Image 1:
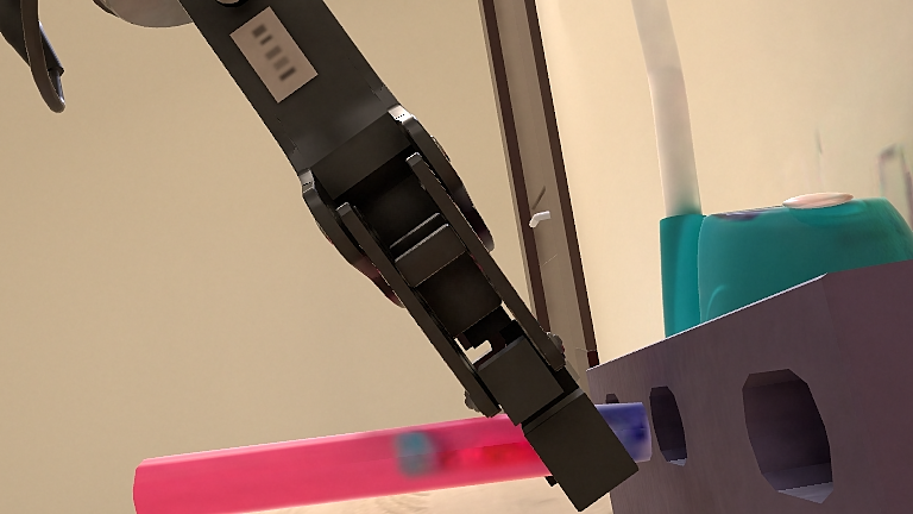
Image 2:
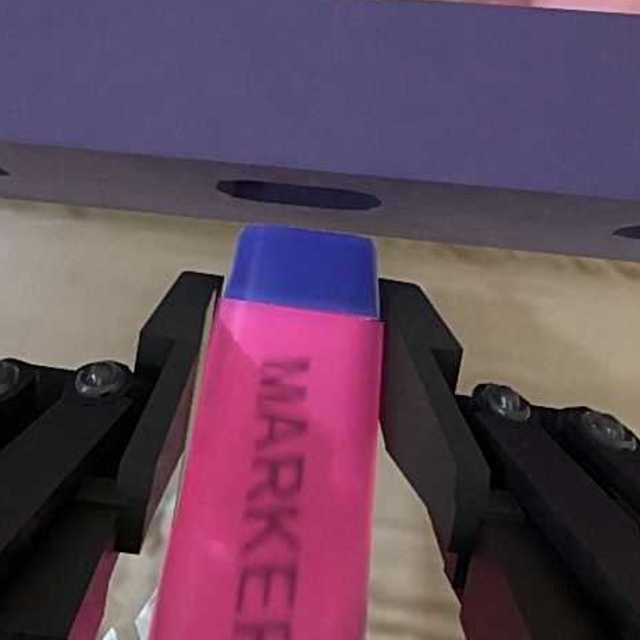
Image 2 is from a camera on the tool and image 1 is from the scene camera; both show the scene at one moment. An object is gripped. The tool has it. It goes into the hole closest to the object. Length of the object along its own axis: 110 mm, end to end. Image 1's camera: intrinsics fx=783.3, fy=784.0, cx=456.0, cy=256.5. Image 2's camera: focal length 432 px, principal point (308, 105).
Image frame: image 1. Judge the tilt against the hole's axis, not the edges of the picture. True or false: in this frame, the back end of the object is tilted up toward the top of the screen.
True
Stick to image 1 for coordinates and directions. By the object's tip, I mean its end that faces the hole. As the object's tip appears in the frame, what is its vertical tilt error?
Tip tilted down
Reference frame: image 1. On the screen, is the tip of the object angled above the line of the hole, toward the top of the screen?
No
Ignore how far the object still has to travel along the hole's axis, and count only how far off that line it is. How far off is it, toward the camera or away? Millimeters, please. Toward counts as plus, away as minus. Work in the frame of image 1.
+2 mm
